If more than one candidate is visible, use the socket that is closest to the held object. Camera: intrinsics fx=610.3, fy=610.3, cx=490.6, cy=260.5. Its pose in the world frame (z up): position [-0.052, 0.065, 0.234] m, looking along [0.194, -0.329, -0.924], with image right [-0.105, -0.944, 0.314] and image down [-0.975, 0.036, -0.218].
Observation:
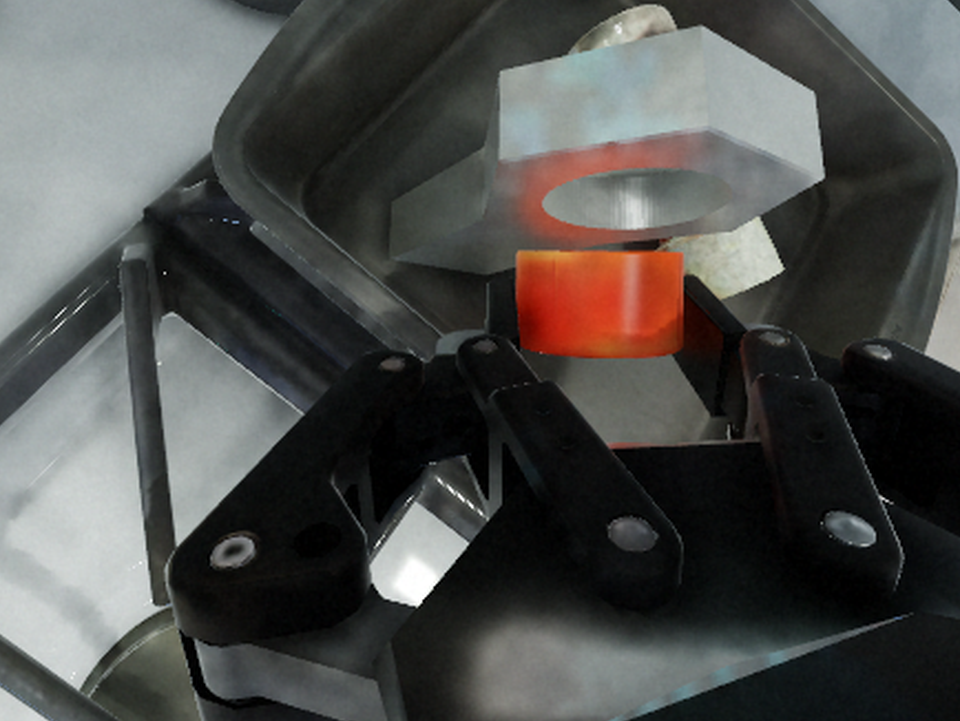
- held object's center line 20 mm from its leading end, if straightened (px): (600, 327)

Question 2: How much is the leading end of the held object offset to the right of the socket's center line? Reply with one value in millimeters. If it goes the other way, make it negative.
-9
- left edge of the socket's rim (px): (542, 207)
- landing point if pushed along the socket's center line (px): (597, 222)
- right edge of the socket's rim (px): (731, 198)
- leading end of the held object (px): (598, 251)
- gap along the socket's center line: 8 mm

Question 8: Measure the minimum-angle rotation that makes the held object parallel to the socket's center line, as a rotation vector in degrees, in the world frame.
[2, 14, -5]

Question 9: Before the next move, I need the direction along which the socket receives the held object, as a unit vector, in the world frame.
[0.99, -0.13, 0.00]

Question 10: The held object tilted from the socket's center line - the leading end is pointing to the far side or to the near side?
near side

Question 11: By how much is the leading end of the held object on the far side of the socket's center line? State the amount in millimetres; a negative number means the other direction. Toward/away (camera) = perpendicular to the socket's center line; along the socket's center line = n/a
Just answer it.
15

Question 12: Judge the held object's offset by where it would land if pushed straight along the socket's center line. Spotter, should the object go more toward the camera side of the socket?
Yes
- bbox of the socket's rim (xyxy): [542, 167, 732, 228]
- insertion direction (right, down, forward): [0.02, -0.97, 0.23]

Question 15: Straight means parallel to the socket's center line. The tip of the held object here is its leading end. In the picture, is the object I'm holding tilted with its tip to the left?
No

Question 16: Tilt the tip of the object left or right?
Left
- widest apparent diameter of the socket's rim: 190 px
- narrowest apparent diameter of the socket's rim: 60 px
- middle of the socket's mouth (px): (634, 202)
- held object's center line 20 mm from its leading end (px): (597, 327)
